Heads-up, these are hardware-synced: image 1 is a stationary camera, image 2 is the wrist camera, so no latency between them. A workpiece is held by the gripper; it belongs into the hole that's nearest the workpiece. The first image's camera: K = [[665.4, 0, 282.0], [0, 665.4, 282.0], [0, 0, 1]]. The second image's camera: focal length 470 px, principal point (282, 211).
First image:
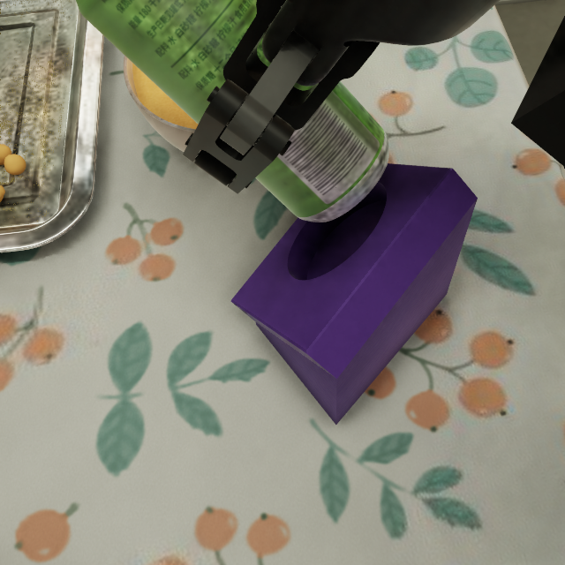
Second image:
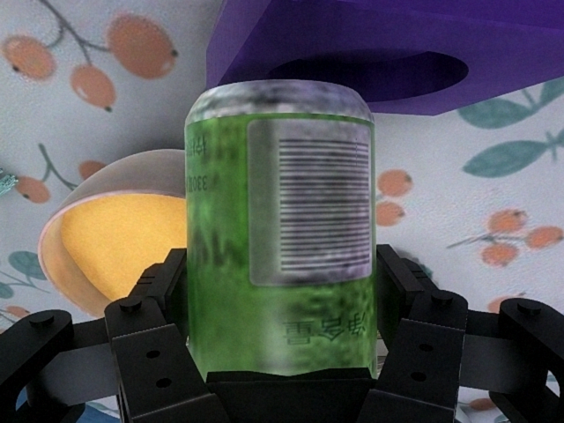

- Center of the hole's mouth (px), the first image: (334, 229)
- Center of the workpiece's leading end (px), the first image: (348, 183)
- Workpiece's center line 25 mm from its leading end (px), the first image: (314, 147)
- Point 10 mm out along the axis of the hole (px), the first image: (320, 215)
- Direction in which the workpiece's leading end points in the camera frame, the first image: [0.68, 0.59, 0.43]
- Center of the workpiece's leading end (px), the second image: (279, 99)
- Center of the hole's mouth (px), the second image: (362, 81)
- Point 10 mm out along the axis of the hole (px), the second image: (362, 114)
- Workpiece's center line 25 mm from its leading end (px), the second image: (280, 181)
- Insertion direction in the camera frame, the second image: [-0.01, -1.00, -0.01]
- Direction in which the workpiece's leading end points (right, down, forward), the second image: [-0.01, -1.00, -0.02]
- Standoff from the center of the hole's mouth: 4.6 mm
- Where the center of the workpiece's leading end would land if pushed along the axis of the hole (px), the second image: (279, 84)
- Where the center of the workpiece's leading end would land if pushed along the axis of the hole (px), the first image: (354, 189)
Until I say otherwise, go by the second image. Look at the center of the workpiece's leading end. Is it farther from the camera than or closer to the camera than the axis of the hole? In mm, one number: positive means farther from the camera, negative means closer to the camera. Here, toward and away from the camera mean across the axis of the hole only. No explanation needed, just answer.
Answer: 0.7
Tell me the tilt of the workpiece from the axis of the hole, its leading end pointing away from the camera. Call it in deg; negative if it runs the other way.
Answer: -0.7
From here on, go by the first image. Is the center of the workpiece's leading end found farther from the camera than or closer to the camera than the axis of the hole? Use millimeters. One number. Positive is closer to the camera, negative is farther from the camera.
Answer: -15.7
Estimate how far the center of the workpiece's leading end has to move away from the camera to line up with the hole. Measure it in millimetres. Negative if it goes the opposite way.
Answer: -15.7
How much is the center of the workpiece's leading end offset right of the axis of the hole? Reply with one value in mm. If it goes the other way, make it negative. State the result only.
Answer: 19.6
